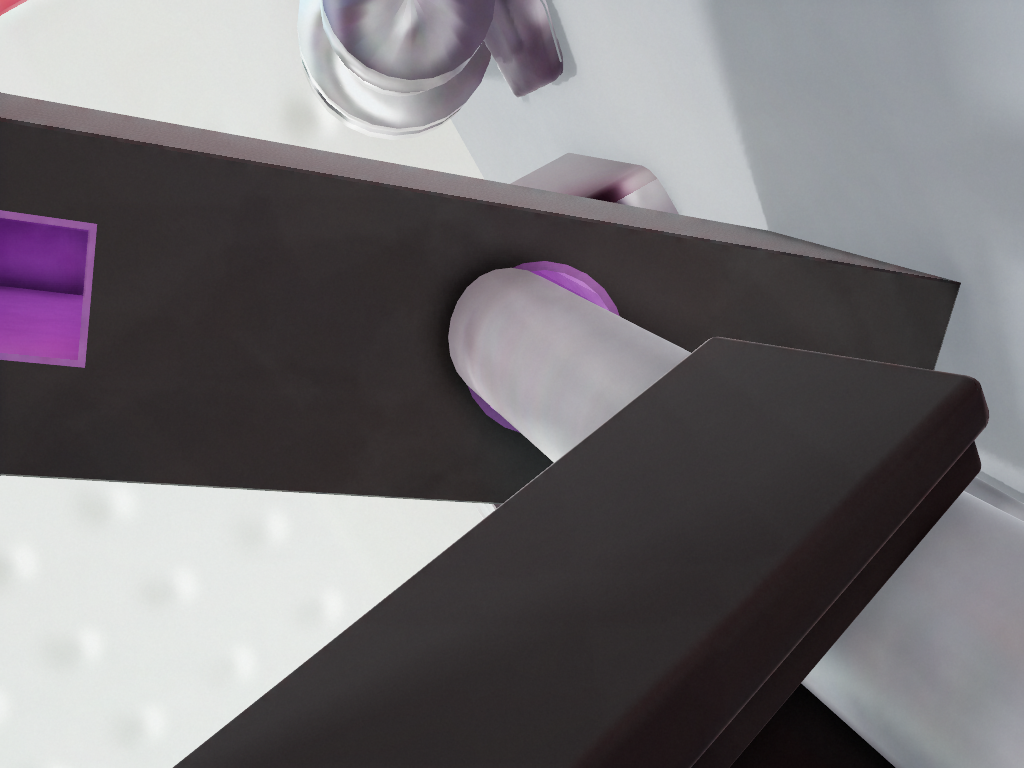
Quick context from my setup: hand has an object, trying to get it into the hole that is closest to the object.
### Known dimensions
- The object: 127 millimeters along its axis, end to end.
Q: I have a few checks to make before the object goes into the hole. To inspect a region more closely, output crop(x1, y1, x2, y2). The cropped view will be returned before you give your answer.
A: crop(240, 110, 660, 530)
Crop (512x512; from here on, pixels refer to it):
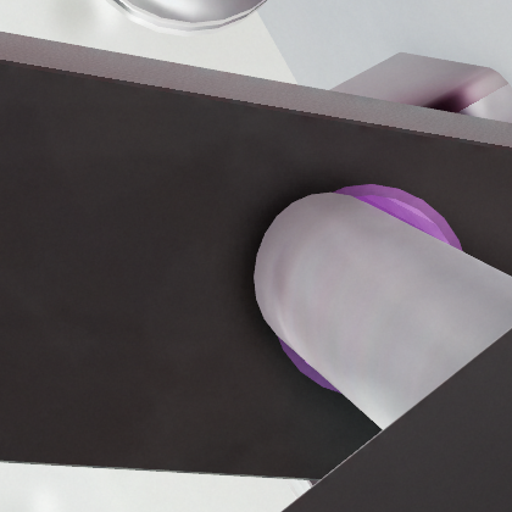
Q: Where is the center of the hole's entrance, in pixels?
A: (373, 293)
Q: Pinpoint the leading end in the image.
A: (327, 272)
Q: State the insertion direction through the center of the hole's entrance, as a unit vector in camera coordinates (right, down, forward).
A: [-0.30, -0.29, 0.91]
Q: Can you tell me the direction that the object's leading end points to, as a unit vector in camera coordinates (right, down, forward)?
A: [-0.37, -0.30, 0.88]
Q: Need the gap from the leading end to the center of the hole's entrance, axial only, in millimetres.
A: 3 mm
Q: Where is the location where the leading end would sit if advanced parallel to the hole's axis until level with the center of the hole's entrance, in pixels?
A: (320, 266)
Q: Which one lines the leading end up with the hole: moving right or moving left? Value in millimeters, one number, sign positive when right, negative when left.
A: 7
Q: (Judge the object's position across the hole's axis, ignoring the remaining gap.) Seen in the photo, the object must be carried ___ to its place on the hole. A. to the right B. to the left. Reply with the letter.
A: A
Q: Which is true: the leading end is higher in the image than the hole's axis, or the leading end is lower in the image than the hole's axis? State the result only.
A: higher
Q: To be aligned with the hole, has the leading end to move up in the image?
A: no
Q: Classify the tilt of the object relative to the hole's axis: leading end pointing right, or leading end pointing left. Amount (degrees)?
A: left, 4°
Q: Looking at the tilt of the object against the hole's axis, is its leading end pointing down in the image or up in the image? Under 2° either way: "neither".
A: neither
